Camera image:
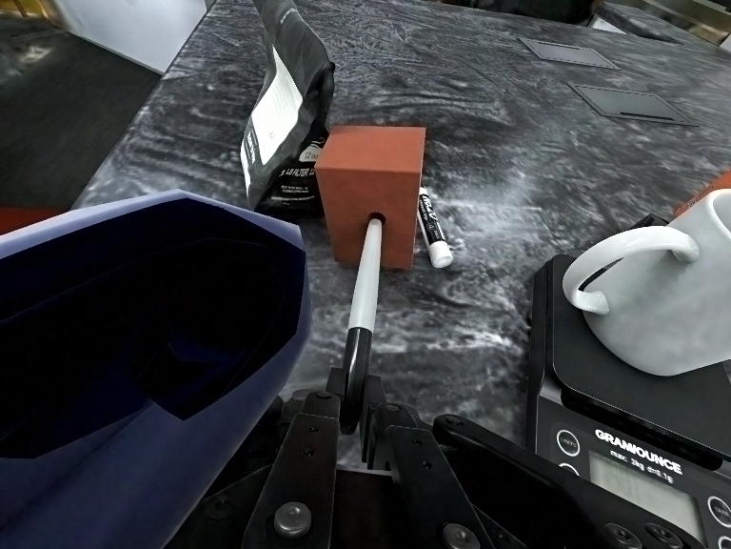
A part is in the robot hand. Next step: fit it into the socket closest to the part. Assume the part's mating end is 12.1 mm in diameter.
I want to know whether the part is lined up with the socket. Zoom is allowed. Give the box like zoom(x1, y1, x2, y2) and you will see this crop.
zoom(320, 190, 420, 290)
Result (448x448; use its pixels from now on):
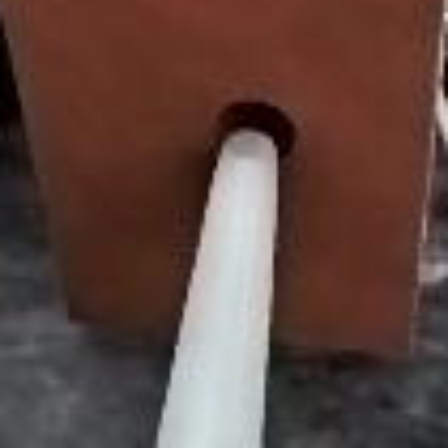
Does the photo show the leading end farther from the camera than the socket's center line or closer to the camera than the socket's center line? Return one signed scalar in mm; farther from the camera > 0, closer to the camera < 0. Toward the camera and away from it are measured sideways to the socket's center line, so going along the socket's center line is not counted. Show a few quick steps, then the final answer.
Leading end at (251, 141), socket at (254, 133)
Gap along the axis ≈ 0.2 mm
Pushed straight in, it lands at (251, 140)
Its miss has a component of 8.3 px farther from the camera
Scale that way ≈ 4.66 px/mm
Offset = 8.3 / 4.66 = 1.8 mm
Answer: 1.8
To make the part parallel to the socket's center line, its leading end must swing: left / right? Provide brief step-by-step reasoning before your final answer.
Leading end at (251, 141)
50 mm back along its center line: (216, 391)
If it were straight, that would be at (193, 388)
The difference has a component of 22.8 px right
At about 7.27 px/mm, that's 22.8 / 7.27 = 3.1 mm
Its back end leans asin(3.1 / 50) = 4° that way, so its leading end points left
Answer: right
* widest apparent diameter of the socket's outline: 84 px
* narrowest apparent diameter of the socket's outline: 62 px
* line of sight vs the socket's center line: 43 degrees
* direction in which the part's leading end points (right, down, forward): [0.12, -0.79, 0.60]
